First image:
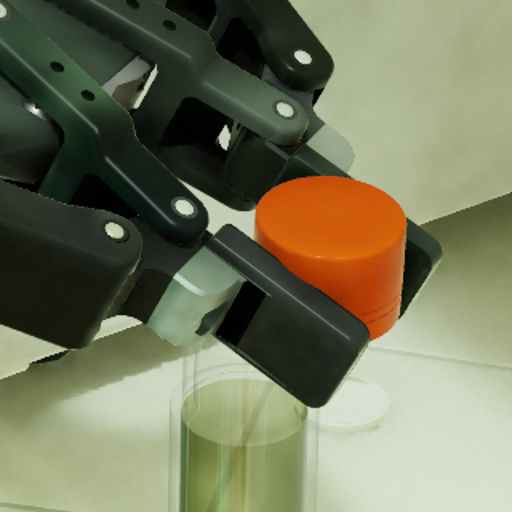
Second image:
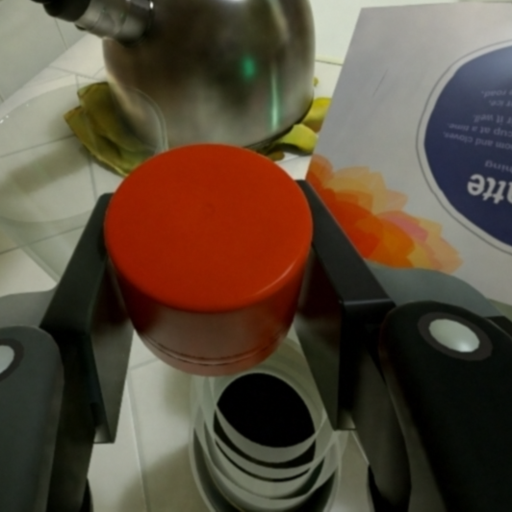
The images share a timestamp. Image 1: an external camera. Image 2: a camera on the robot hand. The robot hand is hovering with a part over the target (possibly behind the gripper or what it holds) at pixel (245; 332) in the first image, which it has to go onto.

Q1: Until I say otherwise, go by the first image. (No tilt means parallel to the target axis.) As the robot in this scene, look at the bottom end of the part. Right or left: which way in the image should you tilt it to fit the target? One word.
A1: right
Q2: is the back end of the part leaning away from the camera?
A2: no
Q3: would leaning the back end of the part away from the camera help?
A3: yes
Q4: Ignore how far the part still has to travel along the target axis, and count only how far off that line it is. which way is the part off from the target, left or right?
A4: right
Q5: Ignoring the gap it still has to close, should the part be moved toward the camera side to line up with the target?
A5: Yes
